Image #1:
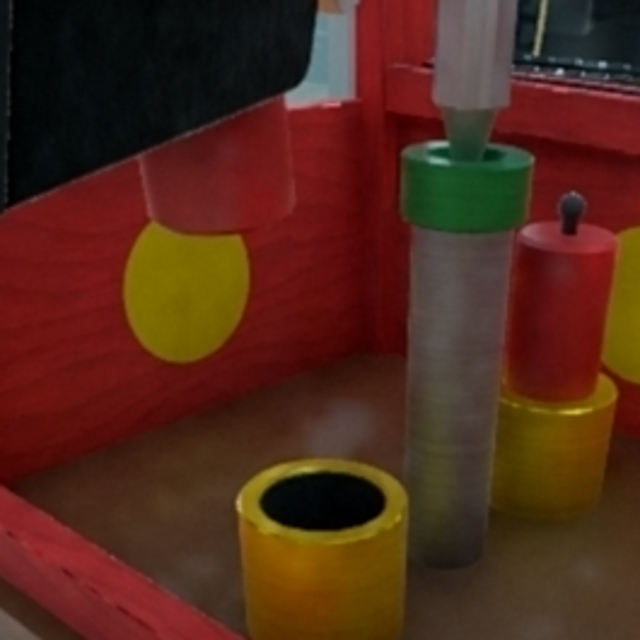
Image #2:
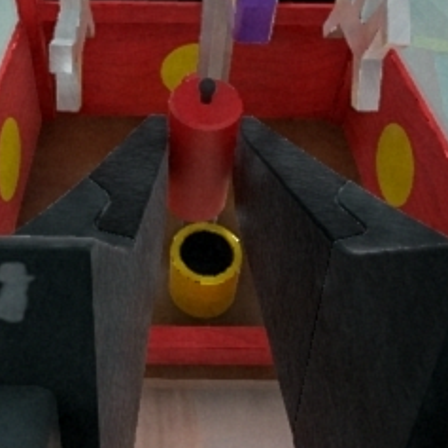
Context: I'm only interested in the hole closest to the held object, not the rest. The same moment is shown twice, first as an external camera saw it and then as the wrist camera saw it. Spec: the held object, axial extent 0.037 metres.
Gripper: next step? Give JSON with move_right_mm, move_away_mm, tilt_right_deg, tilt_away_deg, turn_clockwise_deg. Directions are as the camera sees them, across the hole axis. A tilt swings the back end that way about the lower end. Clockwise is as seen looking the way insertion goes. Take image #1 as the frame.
{"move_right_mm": 9.1, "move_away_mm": 0.8, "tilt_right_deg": 4, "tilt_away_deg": 3, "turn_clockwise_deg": 0}
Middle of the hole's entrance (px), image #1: (323, 497)
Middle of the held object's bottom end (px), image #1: (223, 215)
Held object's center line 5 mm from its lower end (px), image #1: (216, 161)
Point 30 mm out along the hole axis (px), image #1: (317, 236)
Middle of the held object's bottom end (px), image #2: (195, 197)
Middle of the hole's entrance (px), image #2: (206, 251)
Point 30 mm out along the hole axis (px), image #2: (215, 180)
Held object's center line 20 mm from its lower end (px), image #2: (201, 141)
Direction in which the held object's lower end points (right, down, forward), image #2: [-0.02, 0.71, 0.71]
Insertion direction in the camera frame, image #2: [-0.01, 0.76, 0.65]
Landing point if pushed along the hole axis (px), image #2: (187, 274)
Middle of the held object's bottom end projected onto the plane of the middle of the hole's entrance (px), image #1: (245, 503)
